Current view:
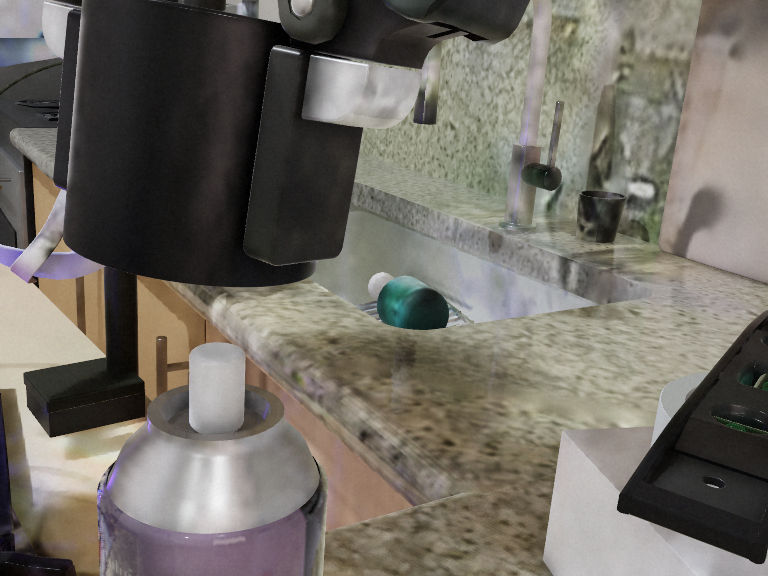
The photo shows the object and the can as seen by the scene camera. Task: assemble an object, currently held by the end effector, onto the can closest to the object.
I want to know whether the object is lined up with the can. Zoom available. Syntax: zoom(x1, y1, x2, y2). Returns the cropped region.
zoom(0, 20, 470, 490)
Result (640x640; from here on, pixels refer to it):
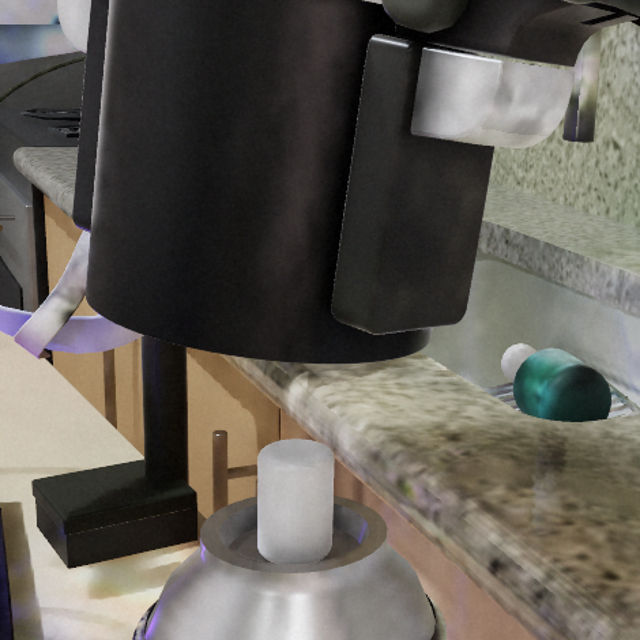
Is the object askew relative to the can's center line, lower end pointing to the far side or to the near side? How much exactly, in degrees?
1 deg to the near side
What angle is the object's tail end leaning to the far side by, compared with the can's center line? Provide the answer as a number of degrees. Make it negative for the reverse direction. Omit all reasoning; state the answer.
1
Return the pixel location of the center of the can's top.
[296, 449]
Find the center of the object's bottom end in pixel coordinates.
[264, 313]
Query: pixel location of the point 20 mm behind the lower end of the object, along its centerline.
[281, 184]
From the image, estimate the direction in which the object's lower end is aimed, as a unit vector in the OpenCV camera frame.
[-0.18, 0.95, 0.25]
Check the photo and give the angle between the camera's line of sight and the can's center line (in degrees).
68
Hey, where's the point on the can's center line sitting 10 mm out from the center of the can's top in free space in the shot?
[297, 390]
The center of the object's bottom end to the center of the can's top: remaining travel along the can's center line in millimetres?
22.2 mm
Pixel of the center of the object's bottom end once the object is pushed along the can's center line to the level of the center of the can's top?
[264, 447]
